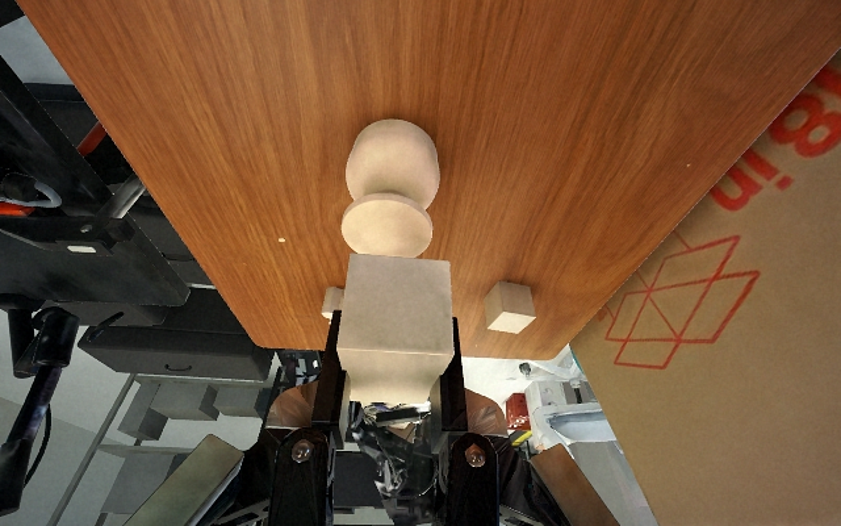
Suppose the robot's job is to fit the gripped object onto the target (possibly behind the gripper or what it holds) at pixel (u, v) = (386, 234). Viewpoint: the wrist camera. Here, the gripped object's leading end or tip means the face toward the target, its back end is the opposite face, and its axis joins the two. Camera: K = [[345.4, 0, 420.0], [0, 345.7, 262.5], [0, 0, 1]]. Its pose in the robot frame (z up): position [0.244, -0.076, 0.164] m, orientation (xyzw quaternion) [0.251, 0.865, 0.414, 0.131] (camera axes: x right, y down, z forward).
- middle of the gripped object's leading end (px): (395,302)
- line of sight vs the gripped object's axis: 64°
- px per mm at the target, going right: 2.3
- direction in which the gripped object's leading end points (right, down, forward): [0.02, -0.84, 0.55]
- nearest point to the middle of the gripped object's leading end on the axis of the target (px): (378,309)
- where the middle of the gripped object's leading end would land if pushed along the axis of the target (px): (401,226)
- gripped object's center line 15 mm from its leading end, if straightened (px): (392,340)
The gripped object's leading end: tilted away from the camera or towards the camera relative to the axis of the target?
towards
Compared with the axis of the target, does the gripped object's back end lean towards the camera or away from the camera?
away
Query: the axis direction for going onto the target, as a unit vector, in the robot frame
[0.00, 0.00, -1.00]
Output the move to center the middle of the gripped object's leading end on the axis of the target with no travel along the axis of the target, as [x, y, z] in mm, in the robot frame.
[8.5, 1.0, 0.0]
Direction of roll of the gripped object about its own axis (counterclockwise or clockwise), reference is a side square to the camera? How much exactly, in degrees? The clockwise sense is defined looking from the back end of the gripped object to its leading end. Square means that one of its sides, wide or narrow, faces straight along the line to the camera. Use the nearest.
1° clockwise
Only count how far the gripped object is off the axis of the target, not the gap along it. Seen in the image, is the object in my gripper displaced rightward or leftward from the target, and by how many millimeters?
Rightward, 5.8 mm
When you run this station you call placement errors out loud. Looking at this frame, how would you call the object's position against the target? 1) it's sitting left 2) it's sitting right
2
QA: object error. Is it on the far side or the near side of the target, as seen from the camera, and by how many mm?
Near side, 6.2 mm
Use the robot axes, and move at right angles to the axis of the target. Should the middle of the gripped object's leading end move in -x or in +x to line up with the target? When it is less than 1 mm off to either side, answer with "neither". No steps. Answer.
+x
